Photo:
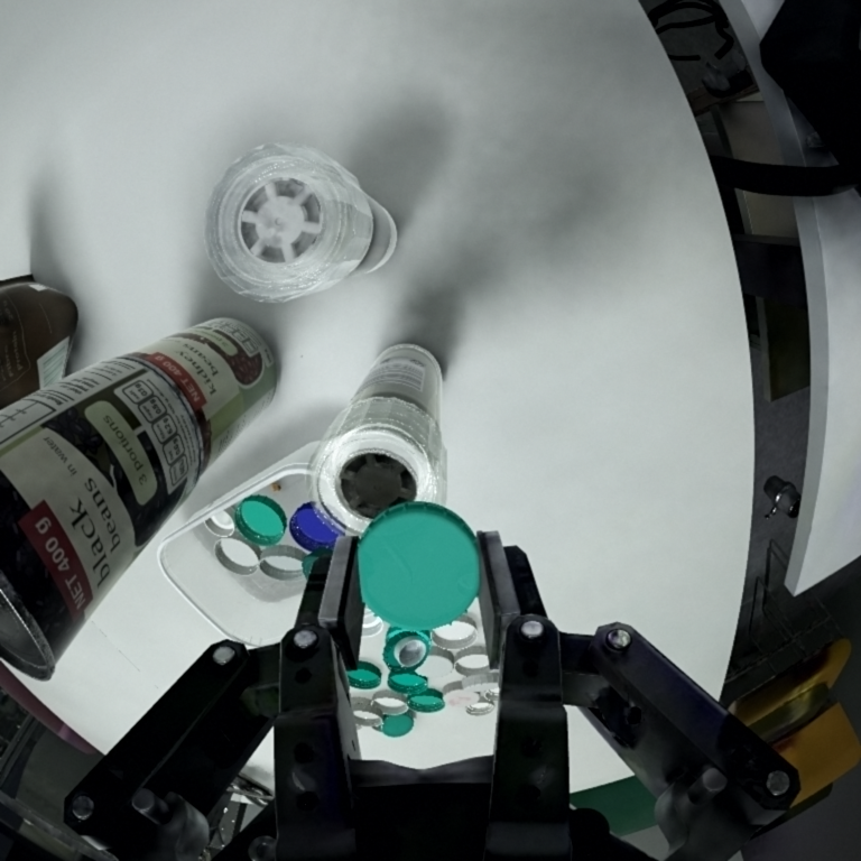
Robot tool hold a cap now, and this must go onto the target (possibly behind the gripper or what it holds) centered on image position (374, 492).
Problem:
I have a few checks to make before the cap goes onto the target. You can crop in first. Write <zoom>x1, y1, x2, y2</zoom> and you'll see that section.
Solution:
<zoom>170, 290, 600, 720</zoom>
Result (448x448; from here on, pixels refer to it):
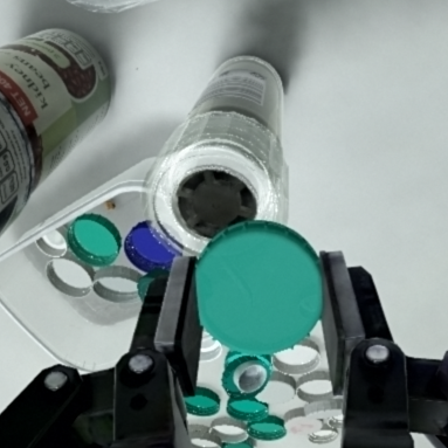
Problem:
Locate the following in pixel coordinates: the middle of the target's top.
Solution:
(212, 211)
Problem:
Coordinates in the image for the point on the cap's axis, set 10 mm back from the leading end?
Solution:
(258, 293)
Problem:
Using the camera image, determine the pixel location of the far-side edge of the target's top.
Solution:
(206, 268)
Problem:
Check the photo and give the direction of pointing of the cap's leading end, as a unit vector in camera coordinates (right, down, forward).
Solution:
[-0.01, 0.08, 1.00]
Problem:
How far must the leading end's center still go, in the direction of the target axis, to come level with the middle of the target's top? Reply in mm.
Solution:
13 mm
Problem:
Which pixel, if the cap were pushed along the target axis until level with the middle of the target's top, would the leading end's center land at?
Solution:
(260, 260)
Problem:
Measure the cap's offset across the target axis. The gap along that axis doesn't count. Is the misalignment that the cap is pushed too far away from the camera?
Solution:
Yes
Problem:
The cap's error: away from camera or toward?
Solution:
Away from the camera.
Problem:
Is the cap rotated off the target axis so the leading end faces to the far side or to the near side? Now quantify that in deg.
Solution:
28° to the far side
